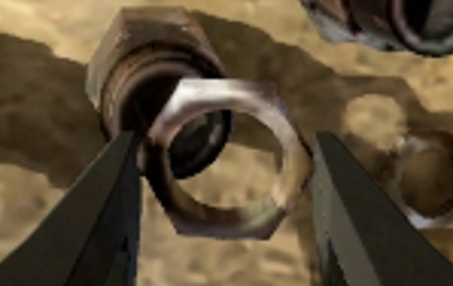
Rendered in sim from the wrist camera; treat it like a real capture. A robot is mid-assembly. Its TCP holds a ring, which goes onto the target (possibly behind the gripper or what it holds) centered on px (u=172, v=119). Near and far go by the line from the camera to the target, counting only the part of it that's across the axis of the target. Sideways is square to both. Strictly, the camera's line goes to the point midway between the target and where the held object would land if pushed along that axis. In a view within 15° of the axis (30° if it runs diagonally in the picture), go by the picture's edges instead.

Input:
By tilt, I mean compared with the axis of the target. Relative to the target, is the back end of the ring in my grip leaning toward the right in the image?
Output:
No
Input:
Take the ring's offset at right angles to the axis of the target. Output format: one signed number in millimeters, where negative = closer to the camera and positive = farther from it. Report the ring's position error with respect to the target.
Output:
6.9
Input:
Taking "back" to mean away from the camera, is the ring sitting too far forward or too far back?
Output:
too far back
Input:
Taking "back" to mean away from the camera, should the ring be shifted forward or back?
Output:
forward
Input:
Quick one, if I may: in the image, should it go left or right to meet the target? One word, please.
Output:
left
